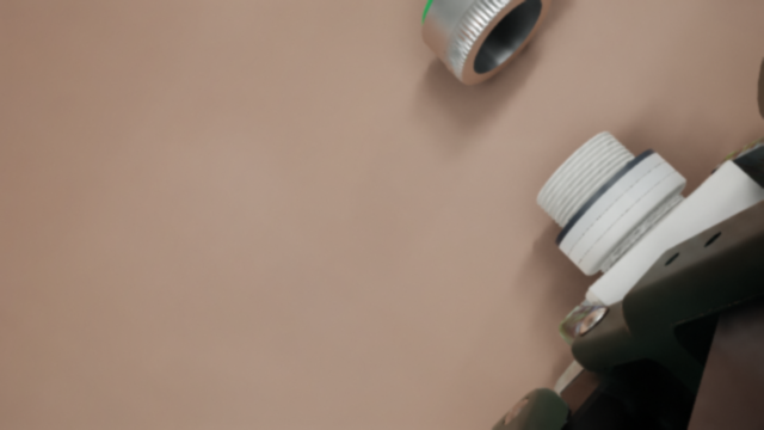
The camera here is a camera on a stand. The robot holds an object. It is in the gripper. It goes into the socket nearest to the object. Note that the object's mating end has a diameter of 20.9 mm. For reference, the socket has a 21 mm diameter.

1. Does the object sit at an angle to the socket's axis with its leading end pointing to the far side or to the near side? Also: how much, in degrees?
0°
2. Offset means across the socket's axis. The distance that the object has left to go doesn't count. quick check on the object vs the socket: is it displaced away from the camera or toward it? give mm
toward the camera, 6 mm
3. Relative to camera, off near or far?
Near
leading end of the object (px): (571, 167)
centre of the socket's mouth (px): (507, 36)
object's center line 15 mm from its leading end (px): (624, 217)
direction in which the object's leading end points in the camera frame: [-0.65, -0.70, 0.29]
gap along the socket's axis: 3.2 cm
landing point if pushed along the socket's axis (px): (465, 68)
